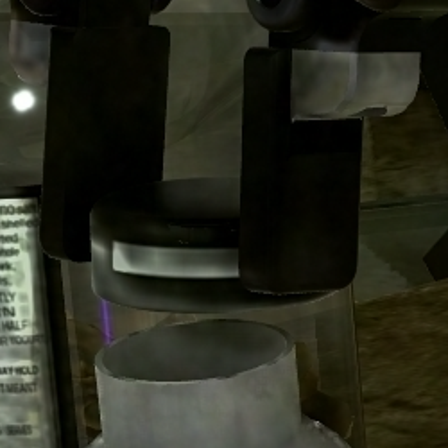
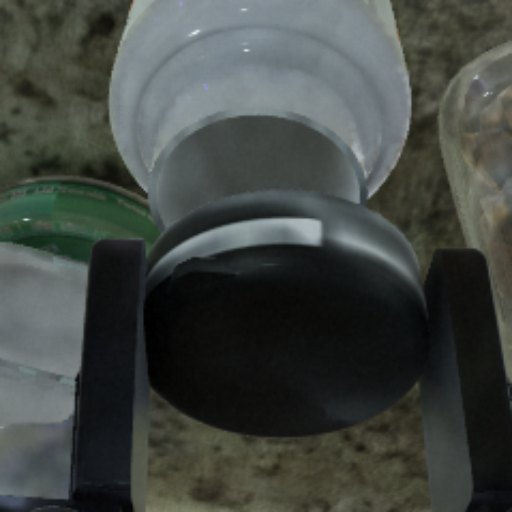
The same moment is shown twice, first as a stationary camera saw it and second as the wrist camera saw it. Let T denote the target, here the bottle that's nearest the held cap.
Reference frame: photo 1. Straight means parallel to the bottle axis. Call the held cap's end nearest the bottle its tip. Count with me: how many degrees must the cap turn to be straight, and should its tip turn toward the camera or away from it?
4.9 degrees, away from the camera.

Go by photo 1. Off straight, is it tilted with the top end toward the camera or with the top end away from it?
Top away

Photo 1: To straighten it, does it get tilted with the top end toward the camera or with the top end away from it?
Top toward

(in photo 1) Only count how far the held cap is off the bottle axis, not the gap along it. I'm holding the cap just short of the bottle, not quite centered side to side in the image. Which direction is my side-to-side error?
Rightward.

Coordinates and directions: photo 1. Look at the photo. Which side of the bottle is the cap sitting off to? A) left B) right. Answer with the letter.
B

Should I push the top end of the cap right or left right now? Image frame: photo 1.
Left

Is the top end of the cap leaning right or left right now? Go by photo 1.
Right

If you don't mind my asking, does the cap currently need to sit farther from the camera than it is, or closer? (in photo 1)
closer

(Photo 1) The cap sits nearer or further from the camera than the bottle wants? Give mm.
Further, 10.3 mm.
